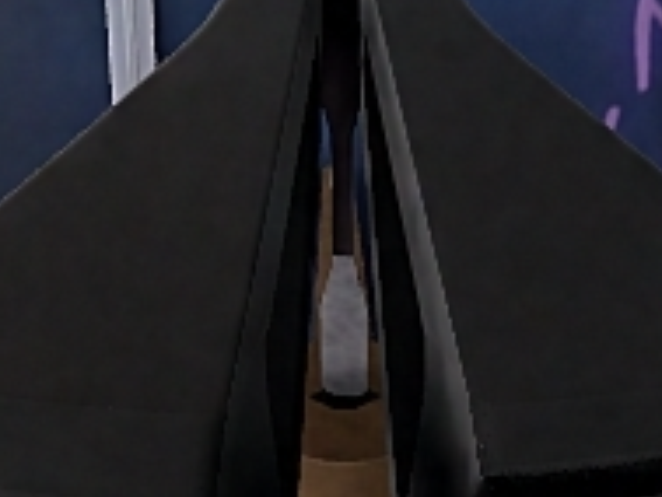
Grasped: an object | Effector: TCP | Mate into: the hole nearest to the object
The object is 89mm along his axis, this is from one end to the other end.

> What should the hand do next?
It's lined up and straight, so slide it straight in.
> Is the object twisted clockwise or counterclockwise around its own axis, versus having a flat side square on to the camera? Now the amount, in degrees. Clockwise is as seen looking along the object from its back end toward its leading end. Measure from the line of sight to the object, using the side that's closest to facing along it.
Unclear from this view: somewhere between 25° clockwise and 3° counterclockwise. A closer look or another angle would help.
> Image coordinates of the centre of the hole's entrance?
[345, 396]
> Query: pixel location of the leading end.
[344, 394]
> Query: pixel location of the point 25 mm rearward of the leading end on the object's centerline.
[343, 255]
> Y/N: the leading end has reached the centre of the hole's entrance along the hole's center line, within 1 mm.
yes
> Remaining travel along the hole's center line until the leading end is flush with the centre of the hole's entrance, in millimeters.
0.1 mm
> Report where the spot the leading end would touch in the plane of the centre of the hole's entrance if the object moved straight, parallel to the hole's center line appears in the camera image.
[344, 395]
